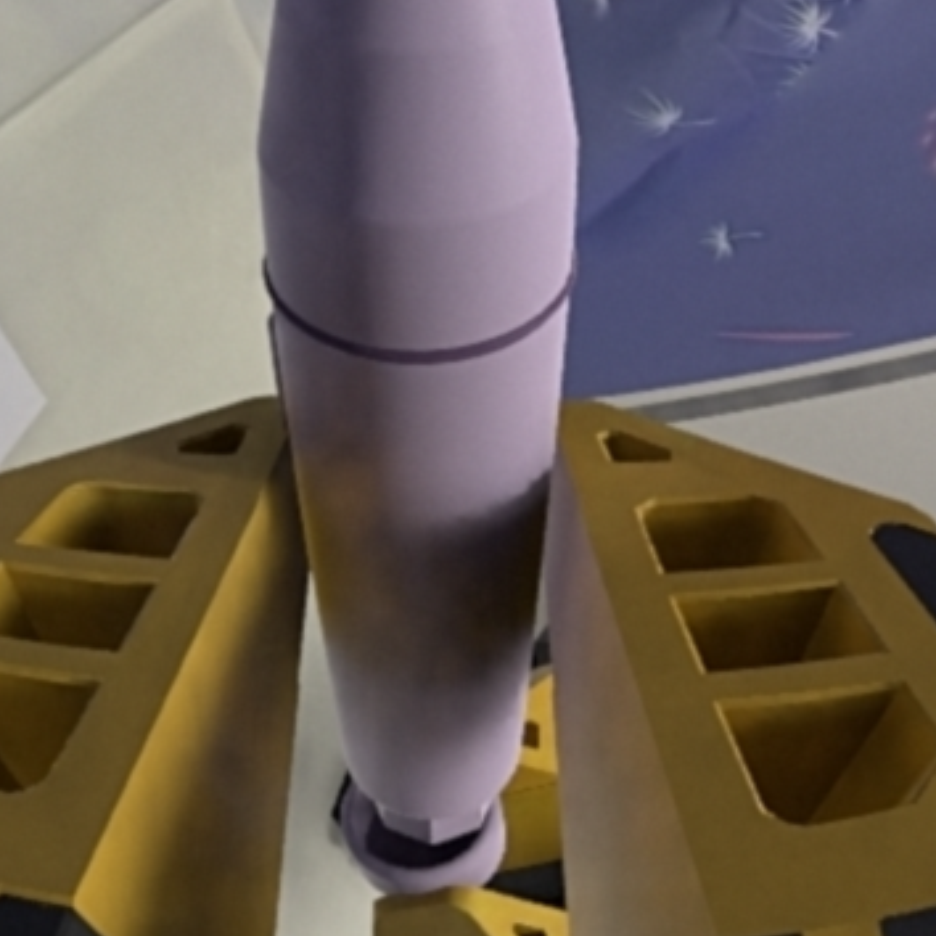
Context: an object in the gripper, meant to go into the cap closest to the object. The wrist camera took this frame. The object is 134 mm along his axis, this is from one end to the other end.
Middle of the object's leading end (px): (433, 788)
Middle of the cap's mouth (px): (418, 809)
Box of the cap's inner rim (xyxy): [350, 752, 488, 869]
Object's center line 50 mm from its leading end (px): (427, 583)
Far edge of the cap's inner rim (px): (401, 754)
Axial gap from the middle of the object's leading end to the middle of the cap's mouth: 1.8 mm
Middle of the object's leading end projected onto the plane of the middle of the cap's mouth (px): (434, 793)
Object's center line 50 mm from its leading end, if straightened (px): (374, 574)
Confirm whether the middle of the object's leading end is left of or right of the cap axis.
Right
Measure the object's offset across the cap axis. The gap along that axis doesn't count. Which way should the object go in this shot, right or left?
It should go left.
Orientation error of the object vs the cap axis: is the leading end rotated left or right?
Left
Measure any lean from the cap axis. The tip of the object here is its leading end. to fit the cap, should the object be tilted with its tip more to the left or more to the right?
right
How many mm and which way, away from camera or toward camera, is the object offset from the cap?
1.8 mm away from the camera.
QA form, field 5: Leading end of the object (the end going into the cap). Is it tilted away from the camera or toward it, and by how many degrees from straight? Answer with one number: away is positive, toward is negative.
3°
